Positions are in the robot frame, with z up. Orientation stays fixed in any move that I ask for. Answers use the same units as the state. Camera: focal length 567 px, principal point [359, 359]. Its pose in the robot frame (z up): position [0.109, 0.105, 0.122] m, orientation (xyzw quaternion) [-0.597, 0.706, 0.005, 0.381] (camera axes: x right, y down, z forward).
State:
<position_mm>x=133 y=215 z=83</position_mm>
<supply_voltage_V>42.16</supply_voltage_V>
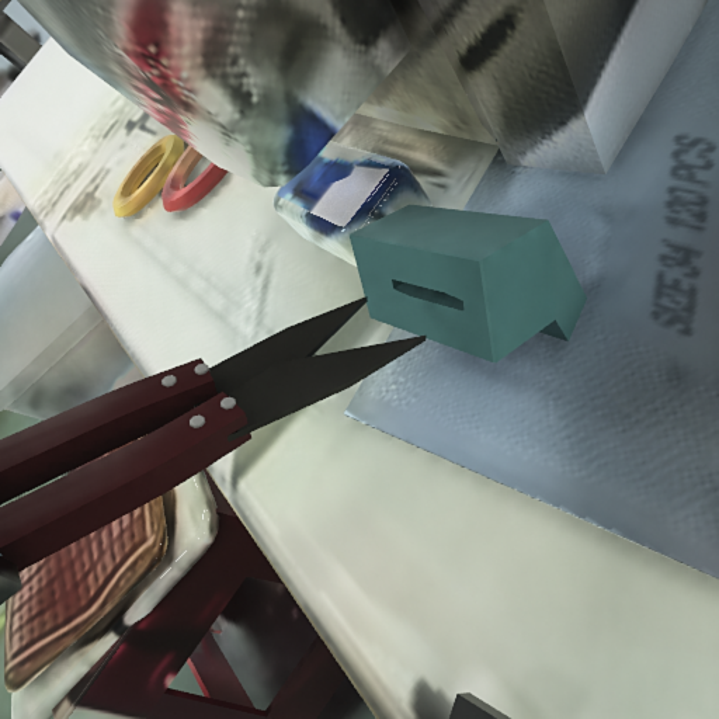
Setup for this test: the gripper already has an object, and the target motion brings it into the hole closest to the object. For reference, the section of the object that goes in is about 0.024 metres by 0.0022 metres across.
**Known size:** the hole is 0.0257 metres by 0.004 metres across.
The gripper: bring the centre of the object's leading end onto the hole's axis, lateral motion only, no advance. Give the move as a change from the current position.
x=2 y=3 z=-1
